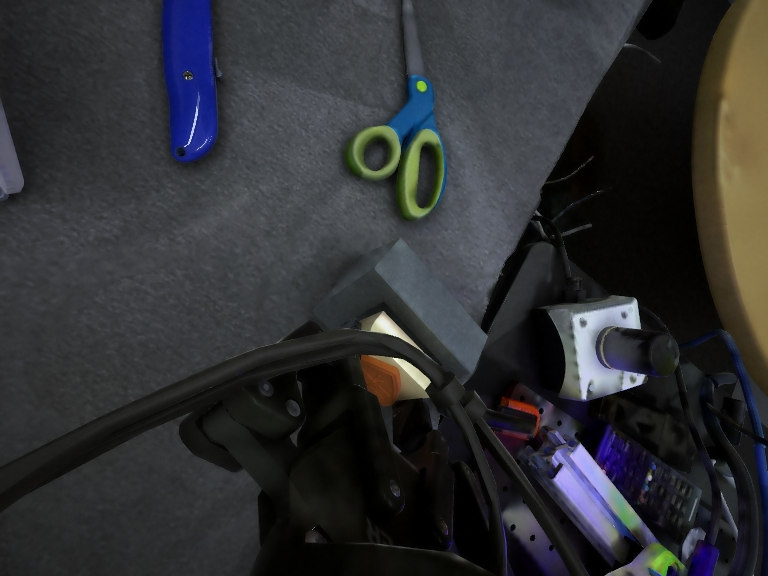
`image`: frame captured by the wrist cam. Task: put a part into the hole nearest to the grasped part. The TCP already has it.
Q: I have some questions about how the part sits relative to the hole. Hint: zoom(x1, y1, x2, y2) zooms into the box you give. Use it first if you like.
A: zoom(290, 190, 500, 400)
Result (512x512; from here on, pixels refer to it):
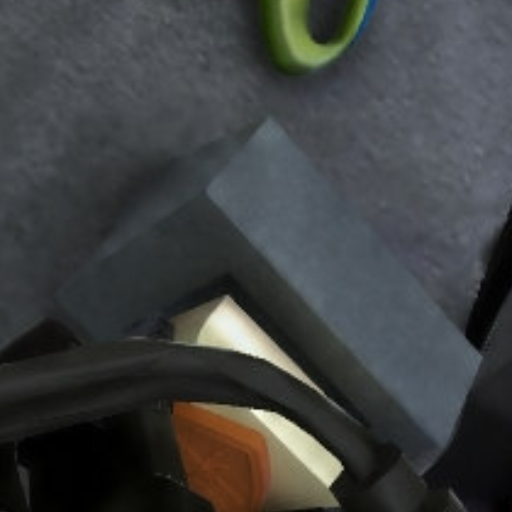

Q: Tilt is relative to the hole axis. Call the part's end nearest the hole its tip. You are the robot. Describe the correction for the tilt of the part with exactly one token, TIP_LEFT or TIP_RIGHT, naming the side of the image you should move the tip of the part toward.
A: TIP_RIGHT

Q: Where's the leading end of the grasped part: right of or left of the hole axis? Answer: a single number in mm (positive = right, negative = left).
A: 1

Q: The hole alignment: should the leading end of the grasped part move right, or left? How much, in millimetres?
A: Left, 1 mm

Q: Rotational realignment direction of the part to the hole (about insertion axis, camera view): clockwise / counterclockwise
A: counterclockwise

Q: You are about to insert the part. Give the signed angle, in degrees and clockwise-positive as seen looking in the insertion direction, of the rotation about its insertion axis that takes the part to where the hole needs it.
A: -3.2°

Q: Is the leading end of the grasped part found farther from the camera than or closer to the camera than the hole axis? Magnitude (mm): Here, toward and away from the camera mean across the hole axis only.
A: Closer, 4 mm

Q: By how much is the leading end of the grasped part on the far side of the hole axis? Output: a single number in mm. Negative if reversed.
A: -4

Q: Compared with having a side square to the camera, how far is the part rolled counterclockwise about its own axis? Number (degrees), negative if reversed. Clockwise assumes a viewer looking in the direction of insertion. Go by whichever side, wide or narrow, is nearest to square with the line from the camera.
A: -26.8
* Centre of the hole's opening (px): (238, 375)
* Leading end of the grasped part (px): (233, 391)
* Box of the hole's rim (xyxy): [120, 271, 374, 459]
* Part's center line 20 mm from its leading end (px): (196, 456)
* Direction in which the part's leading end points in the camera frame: [0.42, -0.64, 0.64]
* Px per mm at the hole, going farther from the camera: 2.1
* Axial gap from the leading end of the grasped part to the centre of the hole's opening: 7 mm
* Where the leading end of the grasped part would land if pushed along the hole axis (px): (246, 371)
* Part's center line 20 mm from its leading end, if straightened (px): (192, 452)
